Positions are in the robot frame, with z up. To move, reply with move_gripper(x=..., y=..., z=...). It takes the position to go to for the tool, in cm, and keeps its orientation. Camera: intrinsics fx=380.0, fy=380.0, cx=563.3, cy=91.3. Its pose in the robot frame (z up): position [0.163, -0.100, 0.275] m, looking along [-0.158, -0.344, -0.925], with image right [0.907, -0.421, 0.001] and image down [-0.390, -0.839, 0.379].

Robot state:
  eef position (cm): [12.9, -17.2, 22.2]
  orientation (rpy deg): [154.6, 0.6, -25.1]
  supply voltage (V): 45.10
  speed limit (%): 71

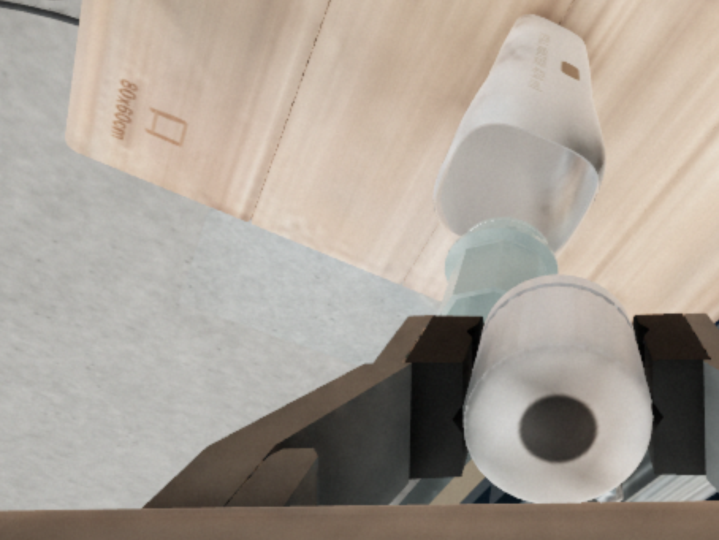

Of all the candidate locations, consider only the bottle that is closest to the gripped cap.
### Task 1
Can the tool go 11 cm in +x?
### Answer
move_gripper(x=23.9, y=-17.2, z=22.2)
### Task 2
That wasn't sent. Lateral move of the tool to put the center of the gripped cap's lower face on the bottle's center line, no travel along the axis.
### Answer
move_gripper(x=11.2, y=-17.2, z=22.2)
